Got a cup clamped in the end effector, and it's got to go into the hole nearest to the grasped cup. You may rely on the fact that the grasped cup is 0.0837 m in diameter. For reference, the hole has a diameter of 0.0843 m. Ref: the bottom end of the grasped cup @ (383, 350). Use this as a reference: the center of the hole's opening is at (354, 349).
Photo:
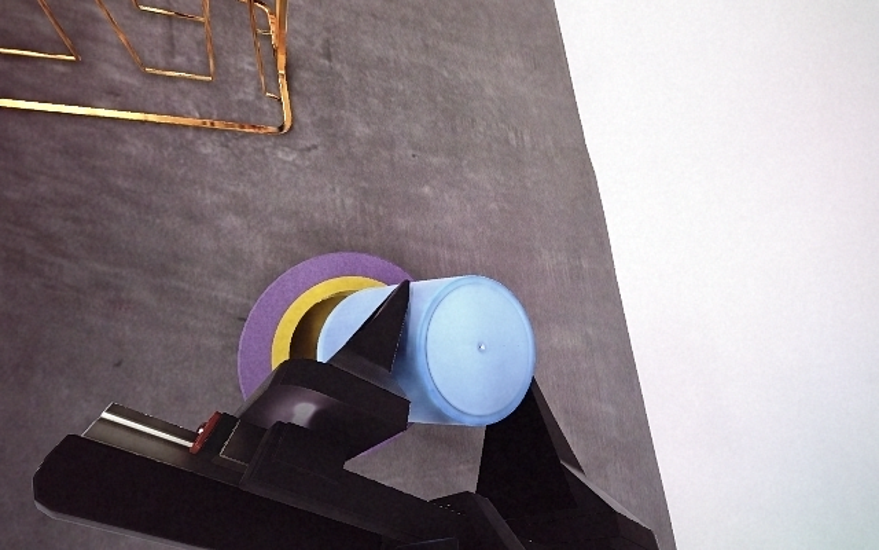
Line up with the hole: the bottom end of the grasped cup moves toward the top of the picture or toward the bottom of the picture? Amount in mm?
0 mm

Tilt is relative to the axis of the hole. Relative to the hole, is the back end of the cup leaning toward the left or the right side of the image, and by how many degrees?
Toward the right side, 4 degrees

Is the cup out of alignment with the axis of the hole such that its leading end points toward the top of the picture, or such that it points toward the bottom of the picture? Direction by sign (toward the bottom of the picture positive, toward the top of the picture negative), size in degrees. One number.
3

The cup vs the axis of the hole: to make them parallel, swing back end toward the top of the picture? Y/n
no

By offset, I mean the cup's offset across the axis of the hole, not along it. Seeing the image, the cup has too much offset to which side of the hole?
The right
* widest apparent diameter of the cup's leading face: 132 px
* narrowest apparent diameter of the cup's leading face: 121 px
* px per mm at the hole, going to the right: 1.4
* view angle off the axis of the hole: 13°
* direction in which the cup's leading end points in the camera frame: [-0.50, 0.20, 0.84]

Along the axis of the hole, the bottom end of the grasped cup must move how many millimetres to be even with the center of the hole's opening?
Hard to tell when looking along the axis: about 17 to 43 mm. A look from the side would help.
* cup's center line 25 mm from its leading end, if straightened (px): (395, 351)
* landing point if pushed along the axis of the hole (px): (373, 348)
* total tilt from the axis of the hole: 4°
